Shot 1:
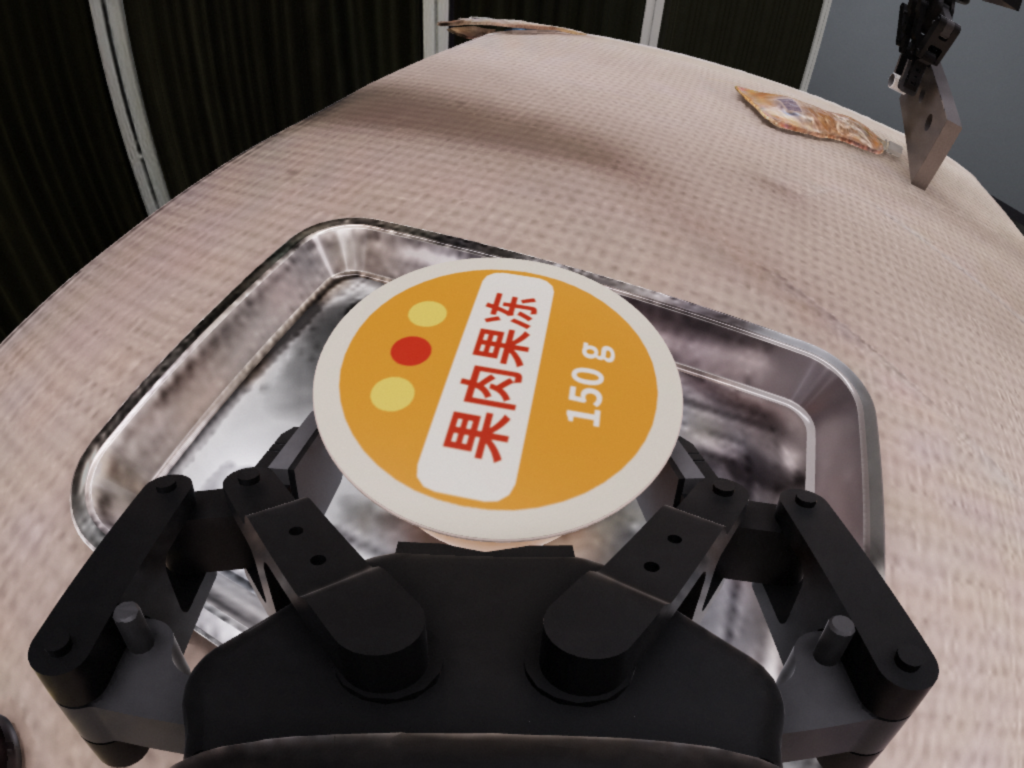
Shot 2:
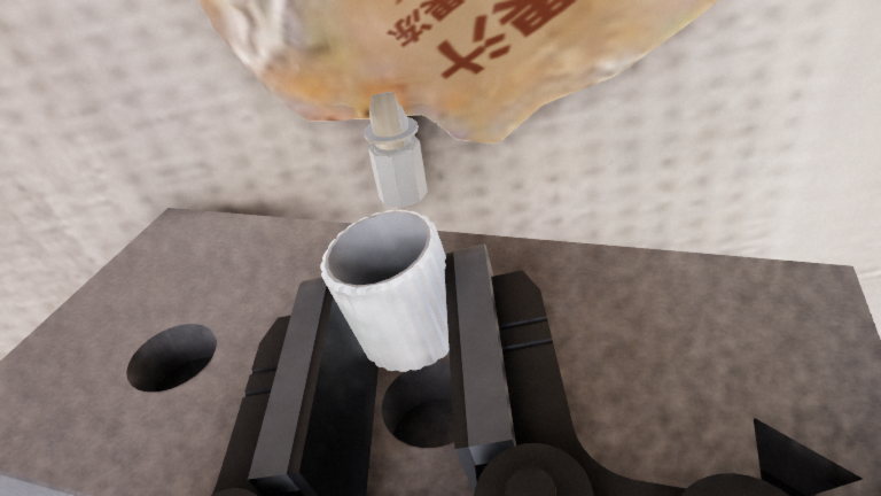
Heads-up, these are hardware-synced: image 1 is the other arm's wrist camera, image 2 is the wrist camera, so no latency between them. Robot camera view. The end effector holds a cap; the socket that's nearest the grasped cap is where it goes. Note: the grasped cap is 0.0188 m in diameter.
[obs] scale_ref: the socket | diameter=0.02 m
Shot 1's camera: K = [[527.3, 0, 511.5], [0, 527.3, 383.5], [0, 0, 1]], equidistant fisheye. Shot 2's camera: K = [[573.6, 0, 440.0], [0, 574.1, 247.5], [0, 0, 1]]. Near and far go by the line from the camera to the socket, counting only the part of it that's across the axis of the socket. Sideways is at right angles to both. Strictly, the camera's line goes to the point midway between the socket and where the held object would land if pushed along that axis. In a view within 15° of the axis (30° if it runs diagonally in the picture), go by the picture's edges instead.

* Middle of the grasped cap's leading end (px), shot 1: (906, 87)
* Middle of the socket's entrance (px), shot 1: (922, 94)
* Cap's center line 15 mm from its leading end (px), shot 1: (895, 82)
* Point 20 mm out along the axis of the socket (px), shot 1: (906, 87)
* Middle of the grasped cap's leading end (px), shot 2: (416, 331)
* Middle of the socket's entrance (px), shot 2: (432, 402)
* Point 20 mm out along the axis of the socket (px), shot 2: (417, 332)
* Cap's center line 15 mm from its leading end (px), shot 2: (388, 272)
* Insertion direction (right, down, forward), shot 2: [0.12, 0.78, 0.62]
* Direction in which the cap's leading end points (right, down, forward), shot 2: [0.26, 0.73, 0.64]
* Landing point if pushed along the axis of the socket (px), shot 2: (430, 401)
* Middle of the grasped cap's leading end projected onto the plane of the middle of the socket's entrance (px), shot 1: (921, 95)
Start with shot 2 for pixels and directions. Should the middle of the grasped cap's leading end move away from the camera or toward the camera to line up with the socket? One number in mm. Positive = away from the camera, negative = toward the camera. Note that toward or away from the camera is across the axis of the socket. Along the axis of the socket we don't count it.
-0.4
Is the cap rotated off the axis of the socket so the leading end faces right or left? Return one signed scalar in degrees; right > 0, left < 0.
9
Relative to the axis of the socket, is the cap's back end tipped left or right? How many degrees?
Left, 9°
